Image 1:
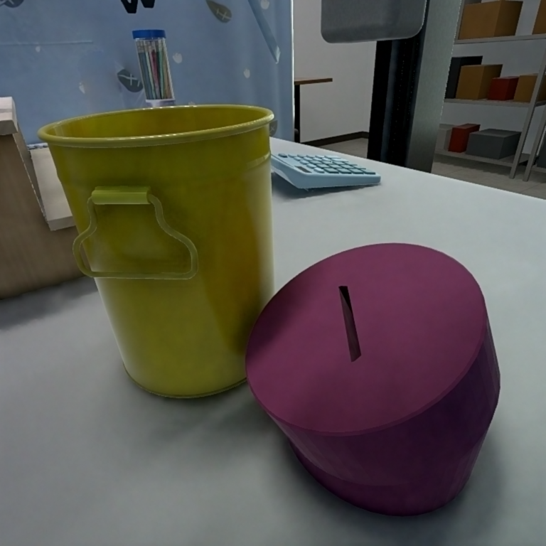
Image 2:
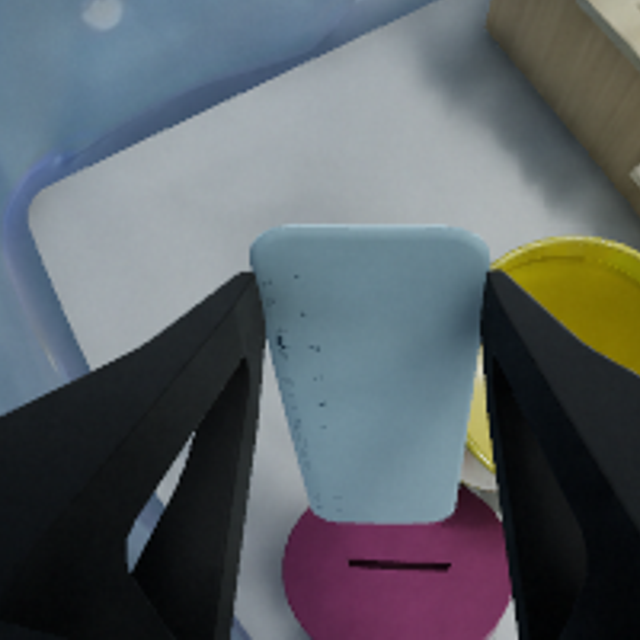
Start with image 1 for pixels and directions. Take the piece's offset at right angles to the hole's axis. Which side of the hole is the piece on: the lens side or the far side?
the lens side

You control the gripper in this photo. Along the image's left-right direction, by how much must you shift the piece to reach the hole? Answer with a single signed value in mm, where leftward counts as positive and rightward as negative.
+13 mm

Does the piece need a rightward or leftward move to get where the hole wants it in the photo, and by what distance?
Leftward, 13 mm
